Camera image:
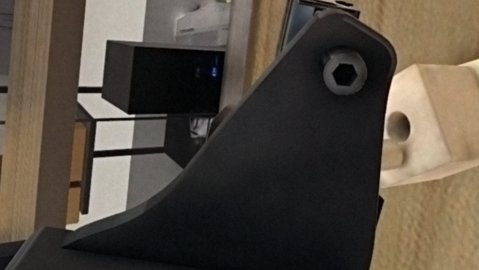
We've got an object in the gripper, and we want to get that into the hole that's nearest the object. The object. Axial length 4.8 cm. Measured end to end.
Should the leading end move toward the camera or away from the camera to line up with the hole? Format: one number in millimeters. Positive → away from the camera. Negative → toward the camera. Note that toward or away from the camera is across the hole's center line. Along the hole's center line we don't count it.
-2.0
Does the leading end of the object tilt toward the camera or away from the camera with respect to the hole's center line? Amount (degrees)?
0 degrees
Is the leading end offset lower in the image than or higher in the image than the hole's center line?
Lower
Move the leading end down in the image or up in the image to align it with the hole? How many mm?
7.8 mm up
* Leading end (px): [391, 153]
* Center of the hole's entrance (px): [397, 127]
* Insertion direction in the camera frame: [0.83, 0.06, 0.56]
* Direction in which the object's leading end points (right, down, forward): [0.83, 0.04, 0.56]
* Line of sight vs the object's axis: 44 degrees
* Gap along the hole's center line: 1.6 mm
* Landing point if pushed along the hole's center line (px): [395, 153]
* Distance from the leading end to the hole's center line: 8.1 mm
